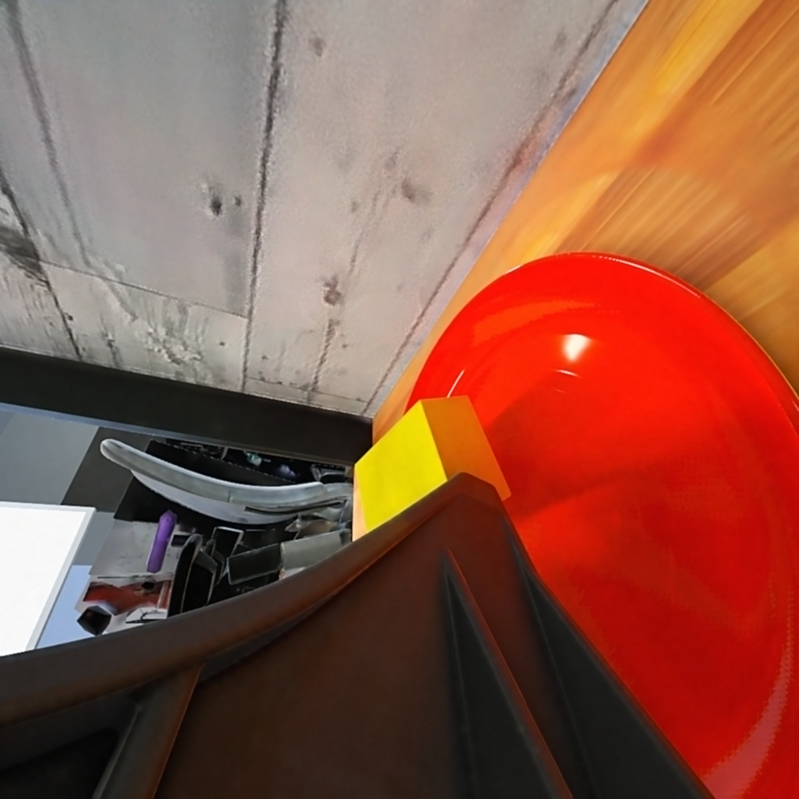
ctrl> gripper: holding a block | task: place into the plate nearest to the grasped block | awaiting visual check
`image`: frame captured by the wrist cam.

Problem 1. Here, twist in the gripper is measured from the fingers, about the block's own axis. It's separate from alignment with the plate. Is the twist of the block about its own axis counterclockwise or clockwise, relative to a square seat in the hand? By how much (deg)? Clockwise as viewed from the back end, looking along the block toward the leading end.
clockwise, 6 degrees
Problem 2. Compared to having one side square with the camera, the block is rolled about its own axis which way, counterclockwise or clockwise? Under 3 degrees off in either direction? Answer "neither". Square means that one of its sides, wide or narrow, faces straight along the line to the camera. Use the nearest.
counterclockwise
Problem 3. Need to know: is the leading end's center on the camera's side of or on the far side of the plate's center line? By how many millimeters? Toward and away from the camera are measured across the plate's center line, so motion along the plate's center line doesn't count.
far side, 0.8 mm
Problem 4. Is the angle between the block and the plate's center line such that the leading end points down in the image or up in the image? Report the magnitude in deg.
up, 1 degree
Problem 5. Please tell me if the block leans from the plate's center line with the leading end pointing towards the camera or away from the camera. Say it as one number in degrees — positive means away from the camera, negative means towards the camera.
15
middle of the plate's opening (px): [472, 514]
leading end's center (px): [449, 470]
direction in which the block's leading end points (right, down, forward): [0.79, 0.21, 0.57]
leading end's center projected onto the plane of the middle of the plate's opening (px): [473, 473]
